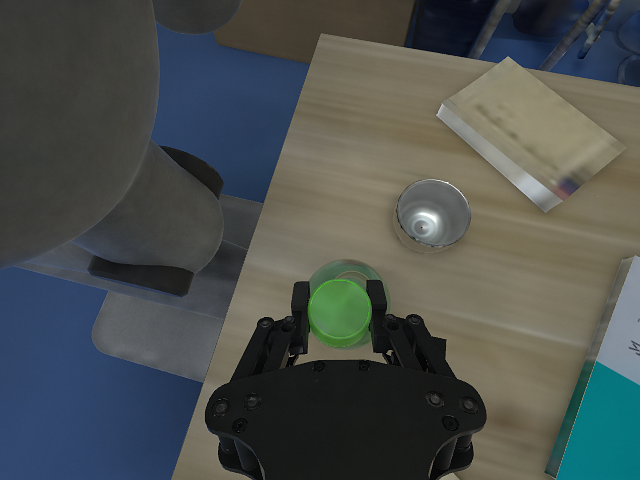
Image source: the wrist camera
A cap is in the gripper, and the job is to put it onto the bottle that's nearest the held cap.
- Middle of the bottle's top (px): (352, 292)
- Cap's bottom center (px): (338, 317)
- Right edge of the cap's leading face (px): (369, 316)
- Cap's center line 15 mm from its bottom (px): (338, 309)
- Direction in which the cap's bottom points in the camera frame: [0.05, 0.45, 0.89]
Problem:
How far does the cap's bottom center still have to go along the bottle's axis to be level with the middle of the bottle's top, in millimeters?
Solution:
Can't tell exactly from nearly end-on: roughly 1 to 21 mm. A look from the side would settle it.
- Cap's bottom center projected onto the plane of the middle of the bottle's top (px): (338, 319)
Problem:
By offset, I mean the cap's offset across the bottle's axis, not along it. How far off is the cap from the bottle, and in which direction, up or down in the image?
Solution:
15 mm down
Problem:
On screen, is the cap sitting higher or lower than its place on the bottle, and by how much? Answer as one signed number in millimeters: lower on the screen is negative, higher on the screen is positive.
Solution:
-15 mm
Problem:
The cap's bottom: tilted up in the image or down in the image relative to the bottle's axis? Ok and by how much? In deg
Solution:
Down, 9.3 degrees
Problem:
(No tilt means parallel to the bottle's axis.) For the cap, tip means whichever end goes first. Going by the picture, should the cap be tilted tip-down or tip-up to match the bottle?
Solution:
tip-up
